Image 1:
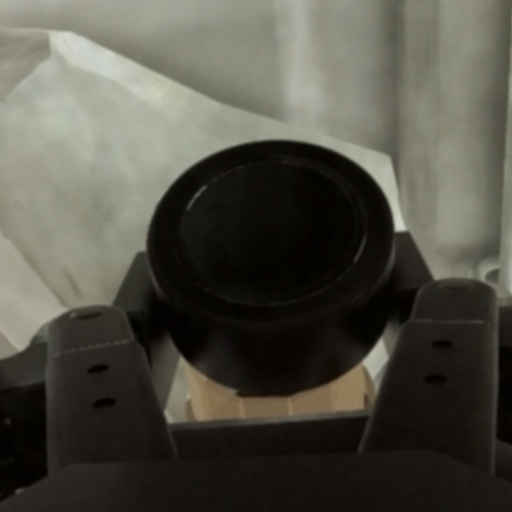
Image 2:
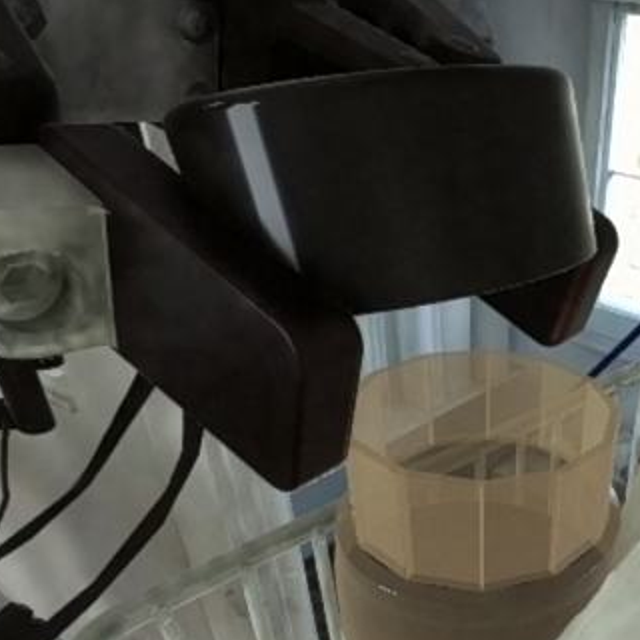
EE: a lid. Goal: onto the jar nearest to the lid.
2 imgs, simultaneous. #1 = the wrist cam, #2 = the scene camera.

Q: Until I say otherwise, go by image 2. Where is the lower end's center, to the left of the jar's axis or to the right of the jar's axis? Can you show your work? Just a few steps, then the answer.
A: Lower end at (425, 274), jar at (483, 405)
Gap along the axis ≈ 17.3 mm
Pushed straight on, it lands at (431, 393)
Its miss has a component of 51.7 px left
Scale that way ≈ 7.4 px/mm
Offset = 51.7 / 7.4 = 7.0 mm
So: Left

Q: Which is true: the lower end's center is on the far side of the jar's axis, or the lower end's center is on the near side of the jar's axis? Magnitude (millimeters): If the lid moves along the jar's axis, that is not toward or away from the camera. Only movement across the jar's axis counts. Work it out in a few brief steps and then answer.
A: Image 2: lower end at (425, 274), jar at (483, 405)
Image 1: lower end at (277, 291), jar at (272, 336)
Let g be the gap along the axis, d the offset away from image 2's camera, and s the offset to the right in image 2
s ≈ -7.0 mm
In image 2 it looks 16.6 mm out along the axis: 0.87 g + 0.5 d + 0.02 s = 16.6
In image 1 it looks 8.2 mm out along the axis: 0.76 g - 0.42 d + 0.5 s = 8.2
Solving: g = 17.3 mm, d = 3.4 mm
So: 3.4 mm to the far side

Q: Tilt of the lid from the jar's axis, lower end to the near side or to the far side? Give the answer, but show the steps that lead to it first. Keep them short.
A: If it were straight, the lid would be seen about 71° from end-on
It's seen about 82° from end-on
Its top leans 82 - 71 = 11° to the far side, so its lower end points to the near side
So: Near side
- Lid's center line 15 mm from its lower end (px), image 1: (271, 242)
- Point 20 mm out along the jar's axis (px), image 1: (263, 258)
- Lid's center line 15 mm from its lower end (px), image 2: (393, 145)
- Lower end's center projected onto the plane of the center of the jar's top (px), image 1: (284, 360)

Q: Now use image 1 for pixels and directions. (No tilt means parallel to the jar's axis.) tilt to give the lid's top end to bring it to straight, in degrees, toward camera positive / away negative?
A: -16°

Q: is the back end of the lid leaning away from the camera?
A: no
